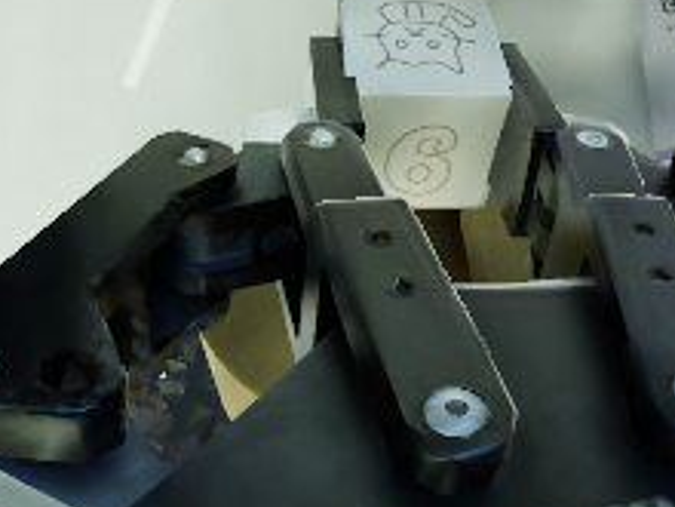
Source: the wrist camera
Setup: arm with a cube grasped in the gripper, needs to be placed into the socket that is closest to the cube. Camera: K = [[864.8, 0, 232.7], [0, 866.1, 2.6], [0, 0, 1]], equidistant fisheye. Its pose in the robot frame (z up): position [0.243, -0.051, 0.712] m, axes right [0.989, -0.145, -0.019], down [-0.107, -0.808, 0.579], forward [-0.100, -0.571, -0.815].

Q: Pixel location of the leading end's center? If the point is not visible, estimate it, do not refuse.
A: [402, 154]
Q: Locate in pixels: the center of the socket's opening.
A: [401, 239]
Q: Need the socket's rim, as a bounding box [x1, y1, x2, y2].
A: [322, 176, 489, 309]
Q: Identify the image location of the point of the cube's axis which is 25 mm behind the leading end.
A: [418, 60]
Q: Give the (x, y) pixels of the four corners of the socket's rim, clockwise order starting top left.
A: [322, 192], [463, 176], [489, 291], [330, 309]
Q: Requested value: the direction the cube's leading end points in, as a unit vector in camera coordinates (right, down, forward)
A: [0.00, 0.82, 0.58]
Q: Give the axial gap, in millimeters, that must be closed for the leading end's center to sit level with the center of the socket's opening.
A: 23.8 mm
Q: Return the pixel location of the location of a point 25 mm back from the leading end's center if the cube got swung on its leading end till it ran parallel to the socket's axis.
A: [400, 61]
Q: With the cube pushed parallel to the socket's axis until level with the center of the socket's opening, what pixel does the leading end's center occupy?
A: [403, 227]
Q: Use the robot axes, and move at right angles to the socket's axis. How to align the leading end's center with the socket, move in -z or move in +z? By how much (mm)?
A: +z, 3.5 mm
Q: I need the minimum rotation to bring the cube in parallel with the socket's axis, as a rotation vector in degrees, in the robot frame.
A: [0, 0, 8]
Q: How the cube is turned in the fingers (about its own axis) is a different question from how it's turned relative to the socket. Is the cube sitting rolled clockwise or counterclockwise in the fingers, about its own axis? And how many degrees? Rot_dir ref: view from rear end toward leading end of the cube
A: clockwise, 1 degree
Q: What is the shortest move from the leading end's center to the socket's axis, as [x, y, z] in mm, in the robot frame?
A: [-0.9, 0.0, 3.5]
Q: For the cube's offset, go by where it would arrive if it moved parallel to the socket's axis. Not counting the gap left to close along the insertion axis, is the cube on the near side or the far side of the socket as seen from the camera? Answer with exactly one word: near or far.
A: far
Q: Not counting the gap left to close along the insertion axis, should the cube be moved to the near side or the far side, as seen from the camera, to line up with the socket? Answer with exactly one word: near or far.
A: near
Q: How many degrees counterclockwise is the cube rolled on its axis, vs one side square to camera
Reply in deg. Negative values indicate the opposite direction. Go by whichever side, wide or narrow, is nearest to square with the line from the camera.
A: +13
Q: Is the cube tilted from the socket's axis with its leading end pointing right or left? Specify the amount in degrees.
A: left, 8 degrees
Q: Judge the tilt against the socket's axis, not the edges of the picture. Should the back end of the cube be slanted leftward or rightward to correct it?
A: It should be slanted leftward.
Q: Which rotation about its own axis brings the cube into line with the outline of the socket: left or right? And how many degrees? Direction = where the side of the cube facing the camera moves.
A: right, 2 degrees
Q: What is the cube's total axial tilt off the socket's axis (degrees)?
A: 8 degrees
